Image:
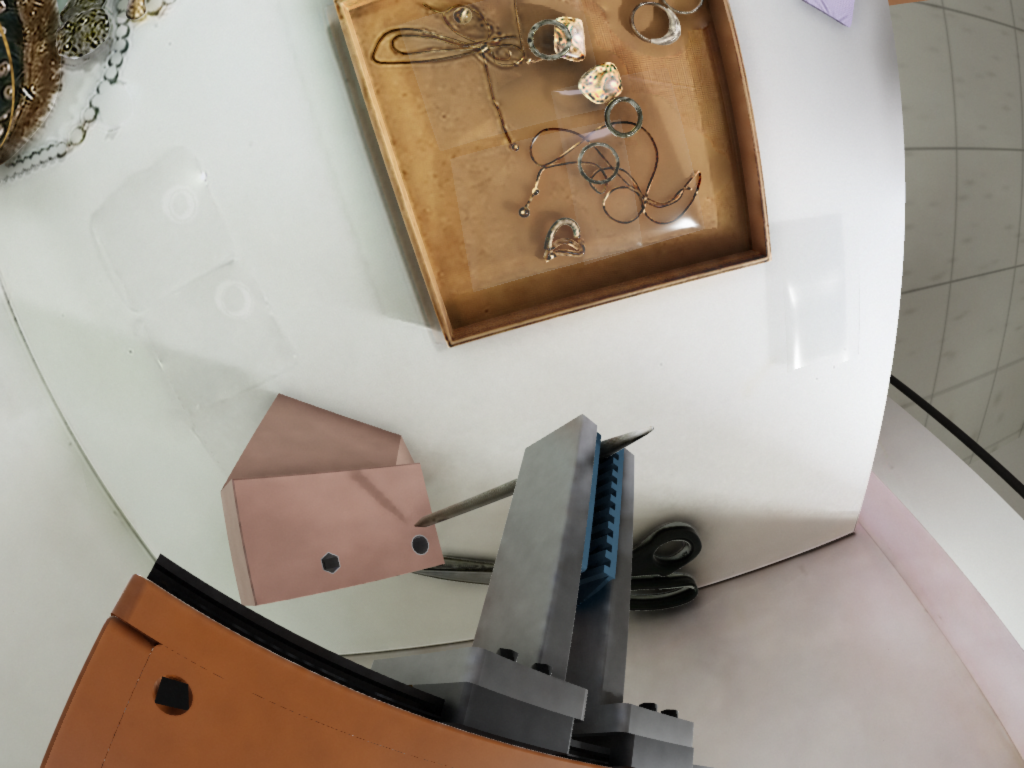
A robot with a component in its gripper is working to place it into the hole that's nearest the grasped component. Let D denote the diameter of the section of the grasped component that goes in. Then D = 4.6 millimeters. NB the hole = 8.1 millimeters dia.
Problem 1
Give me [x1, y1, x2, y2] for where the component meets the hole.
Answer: [380, 470, 480, 570]
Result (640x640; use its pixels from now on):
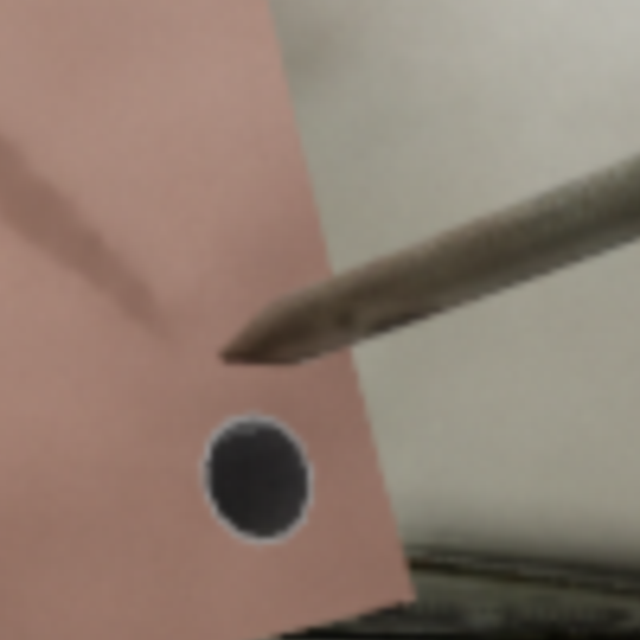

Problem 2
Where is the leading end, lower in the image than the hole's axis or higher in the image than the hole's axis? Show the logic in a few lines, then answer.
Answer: Leading end at (225, 355), hole at (258, 478)
Gap along the axis ≈ 2.5 mm
Pushed straight in, it lands at (205, 361)
Its miss has a component of 127.3 px up in the image
Scale that way ≈ 14.98 px/mm
Offset = 127.3 / 14.98 = 8.5 mm
Final answer: Higher

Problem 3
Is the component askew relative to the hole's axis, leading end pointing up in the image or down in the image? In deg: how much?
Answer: 2 degrees down

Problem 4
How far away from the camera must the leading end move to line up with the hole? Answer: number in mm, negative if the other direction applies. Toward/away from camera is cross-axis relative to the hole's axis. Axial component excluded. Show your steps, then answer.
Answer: Leading end at (225, 355), hole at (258, 478)
Gap along the axis ≈ 2.5 mm
Pushed straight in, it lands at (205, 361)
Its miss has a component of 16.6 px closer to the camera
Scale that way ≈ 12.6 px/mm
Offset = 16.6 / 12.6 = 1.3 mm
Final answer: 1.3

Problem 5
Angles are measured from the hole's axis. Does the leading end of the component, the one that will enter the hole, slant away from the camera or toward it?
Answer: away

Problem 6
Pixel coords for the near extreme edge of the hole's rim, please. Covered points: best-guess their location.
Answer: (209, 493)

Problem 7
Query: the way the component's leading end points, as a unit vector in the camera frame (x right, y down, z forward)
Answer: [-0.61, 0.40, 0.68]

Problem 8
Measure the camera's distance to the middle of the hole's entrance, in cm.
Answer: 22.2 cm

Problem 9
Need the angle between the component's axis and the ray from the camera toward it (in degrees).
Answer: 30
